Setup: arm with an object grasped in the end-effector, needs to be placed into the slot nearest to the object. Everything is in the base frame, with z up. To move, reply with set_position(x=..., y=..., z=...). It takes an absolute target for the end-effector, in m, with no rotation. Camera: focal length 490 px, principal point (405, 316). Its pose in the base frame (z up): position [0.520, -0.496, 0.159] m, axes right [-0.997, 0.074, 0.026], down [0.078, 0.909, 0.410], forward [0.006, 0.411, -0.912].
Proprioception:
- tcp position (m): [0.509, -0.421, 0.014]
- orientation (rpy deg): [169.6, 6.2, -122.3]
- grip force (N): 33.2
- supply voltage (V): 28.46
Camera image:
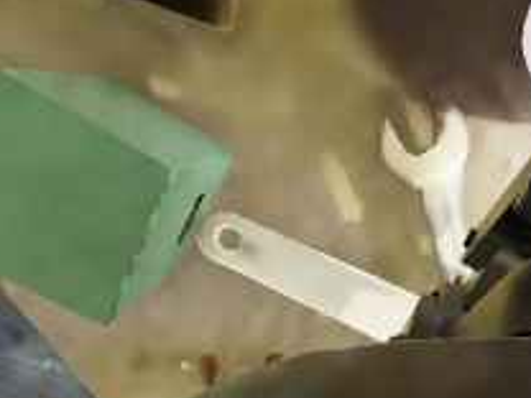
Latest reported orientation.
[169.6, 6.2, -122.3]
